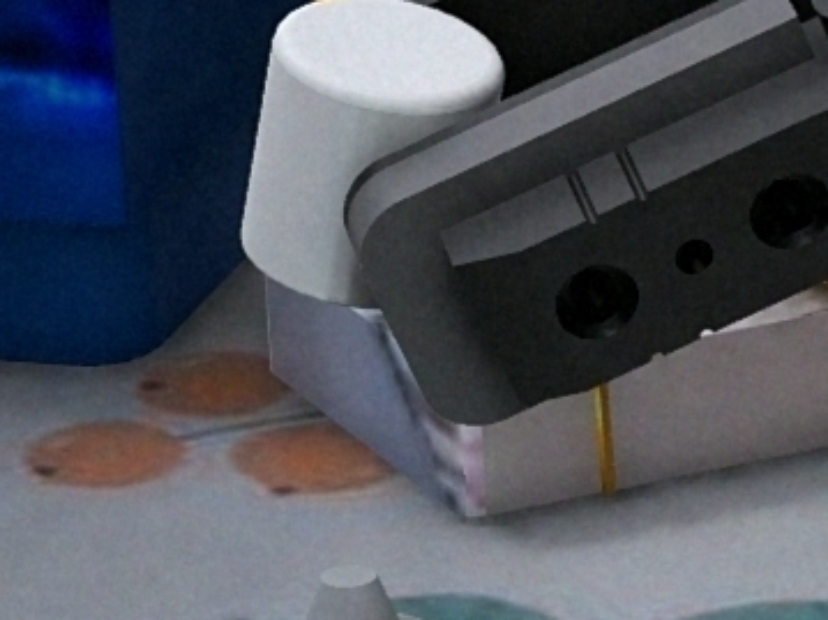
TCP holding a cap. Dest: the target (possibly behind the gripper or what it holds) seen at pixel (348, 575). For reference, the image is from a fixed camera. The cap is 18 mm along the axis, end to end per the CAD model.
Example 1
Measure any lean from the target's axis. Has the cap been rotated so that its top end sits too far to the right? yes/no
yes
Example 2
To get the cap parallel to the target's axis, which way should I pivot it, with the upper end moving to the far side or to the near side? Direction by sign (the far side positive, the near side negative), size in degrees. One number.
8
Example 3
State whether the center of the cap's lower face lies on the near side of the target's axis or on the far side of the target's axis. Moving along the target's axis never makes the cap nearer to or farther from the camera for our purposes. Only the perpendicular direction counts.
Far side
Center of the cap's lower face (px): [354, 254]
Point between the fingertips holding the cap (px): [443, 196]
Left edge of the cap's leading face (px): [240, 240]
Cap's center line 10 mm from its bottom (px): [374, 141]
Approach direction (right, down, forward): [0.04, 0.94, 0.34]
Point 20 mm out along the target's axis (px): [334, 339]
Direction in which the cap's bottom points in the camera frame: [-0.17, 0.88, 0.45]
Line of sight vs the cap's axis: 62°
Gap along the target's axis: 26 mm
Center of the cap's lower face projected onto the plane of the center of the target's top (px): [373, 561]
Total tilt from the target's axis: 14°
